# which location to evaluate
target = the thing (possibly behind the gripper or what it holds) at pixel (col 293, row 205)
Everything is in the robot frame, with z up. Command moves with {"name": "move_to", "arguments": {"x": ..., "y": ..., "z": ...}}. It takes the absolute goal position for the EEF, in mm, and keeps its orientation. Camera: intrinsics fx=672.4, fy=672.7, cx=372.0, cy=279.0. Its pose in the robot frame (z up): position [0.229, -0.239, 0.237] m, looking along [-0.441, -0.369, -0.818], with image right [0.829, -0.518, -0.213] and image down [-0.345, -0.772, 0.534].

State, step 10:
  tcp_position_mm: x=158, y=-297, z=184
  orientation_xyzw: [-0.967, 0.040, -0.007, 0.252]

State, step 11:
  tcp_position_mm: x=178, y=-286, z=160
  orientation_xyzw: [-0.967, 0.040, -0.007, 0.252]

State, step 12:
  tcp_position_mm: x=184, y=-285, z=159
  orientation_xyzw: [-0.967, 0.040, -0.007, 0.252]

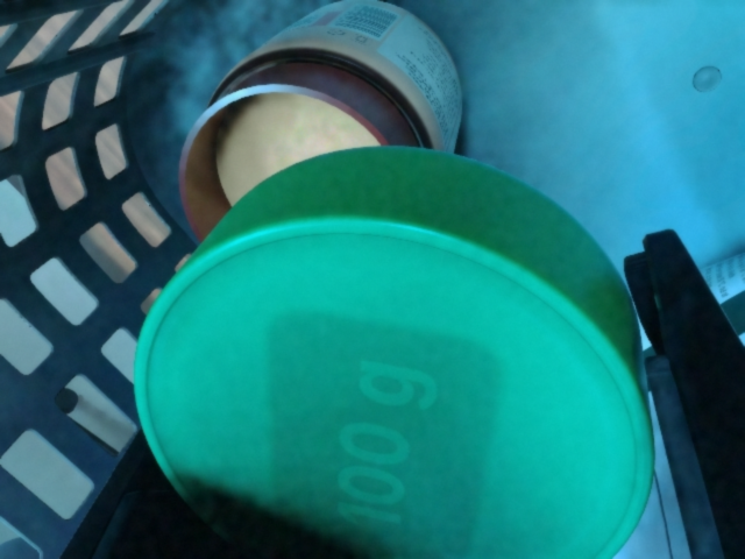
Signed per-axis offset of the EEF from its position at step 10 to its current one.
x=26, y=12, z=-25

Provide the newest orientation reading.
[-0.967, 0.040, -0.007, 0.252]

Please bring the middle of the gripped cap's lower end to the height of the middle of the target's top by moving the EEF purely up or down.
{"name": "move_to", "arguments": {"x": 184, "y": -285, "z": 98}}

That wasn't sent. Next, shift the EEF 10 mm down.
{"name": "move_to", "arguments": {"x": 184, "y": -285, "z": 149}}
